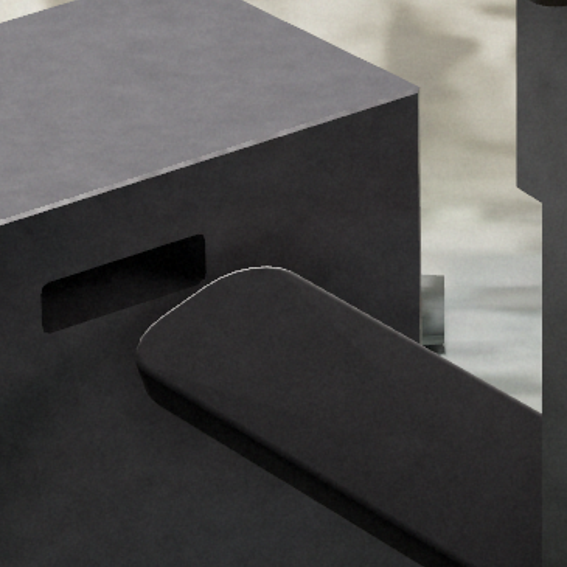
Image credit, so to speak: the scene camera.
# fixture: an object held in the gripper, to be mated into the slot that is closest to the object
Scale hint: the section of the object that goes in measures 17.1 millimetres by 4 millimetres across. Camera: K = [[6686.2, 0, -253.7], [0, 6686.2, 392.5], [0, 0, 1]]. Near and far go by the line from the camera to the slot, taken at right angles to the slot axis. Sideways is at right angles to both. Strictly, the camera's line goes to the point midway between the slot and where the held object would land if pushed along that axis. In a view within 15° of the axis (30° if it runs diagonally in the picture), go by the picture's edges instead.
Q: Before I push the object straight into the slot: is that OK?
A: Not yet. Twist the object 19° clockwise, as seen from its rear end. Then slide it straight in.
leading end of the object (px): (188, 316)
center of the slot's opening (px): (124, 283)
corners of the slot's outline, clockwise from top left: (40, 284), (205, 231), (206, 282), (42, 335)
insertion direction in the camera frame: [-0.54, -0.34, 0.77]
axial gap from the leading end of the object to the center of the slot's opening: 9.7 mm
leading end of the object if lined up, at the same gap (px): (188, 319)
